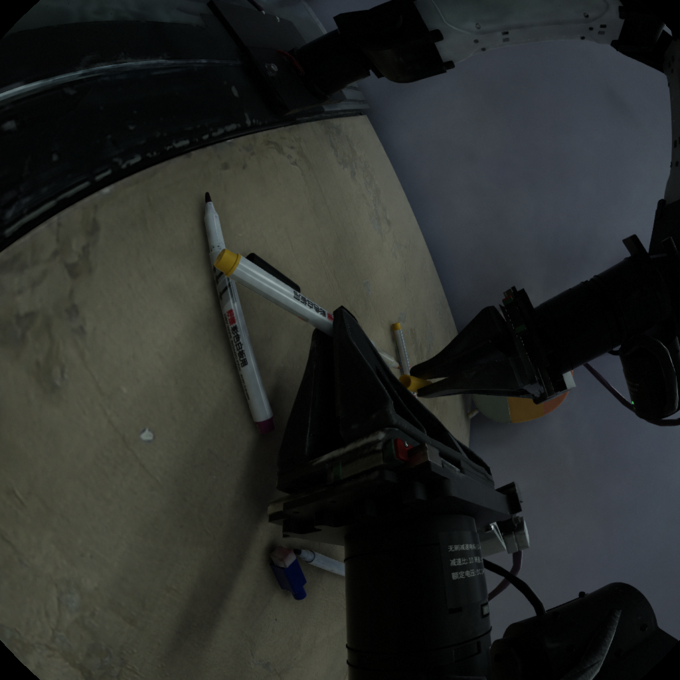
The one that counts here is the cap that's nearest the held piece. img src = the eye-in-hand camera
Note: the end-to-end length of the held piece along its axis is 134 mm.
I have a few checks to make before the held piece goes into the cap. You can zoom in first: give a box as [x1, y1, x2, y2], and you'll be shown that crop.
[350, 320, 450, 420]
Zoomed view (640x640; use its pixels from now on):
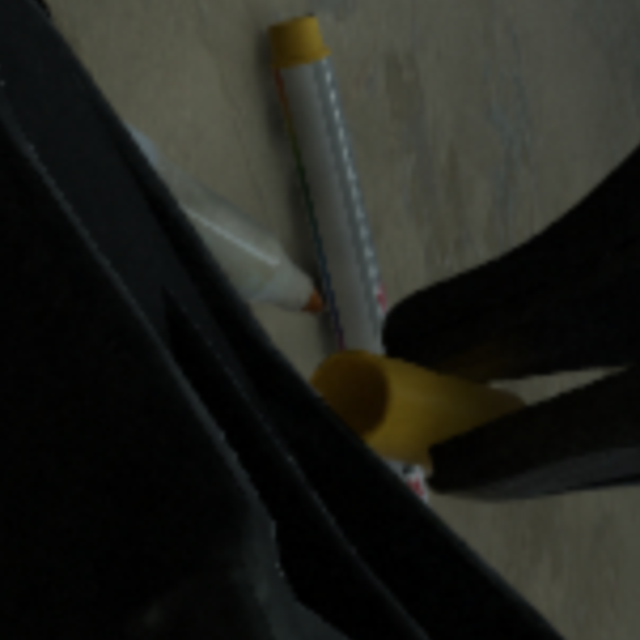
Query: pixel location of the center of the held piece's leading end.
[319, 308]
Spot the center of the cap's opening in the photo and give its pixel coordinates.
[348, 397]
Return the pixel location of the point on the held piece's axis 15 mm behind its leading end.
[237, 256]
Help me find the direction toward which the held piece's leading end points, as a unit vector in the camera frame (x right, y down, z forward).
[0.67, 0.40, 0.62]
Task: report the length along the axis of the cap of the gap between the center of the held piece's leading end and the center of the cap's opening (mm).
13.3 mm
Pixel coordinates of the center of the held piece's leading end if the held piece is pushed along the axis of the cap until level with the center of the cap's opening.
[377, 327]
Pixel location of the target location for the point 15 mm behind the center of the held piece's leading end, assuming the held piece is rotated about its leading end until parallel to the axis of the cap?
[245, 283]
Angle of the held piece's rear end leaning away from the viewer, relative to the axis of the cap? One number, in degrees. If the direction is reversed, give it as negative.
+8
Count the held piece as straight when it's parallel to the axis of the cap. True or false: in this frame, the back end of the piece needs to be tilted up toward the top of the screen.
False
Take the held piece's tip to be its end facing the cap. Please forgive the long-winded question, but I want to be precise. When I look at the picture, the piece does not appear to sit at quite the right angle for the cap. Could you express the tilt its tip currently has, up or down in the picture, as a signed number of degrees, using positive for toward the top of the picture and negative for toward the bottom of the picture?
-9°
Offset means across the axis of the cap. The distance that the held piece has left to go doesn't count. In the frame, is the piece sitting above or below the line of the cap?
Above
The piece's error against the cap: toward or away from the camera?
Toward
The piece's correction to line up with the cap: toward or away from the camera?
Away
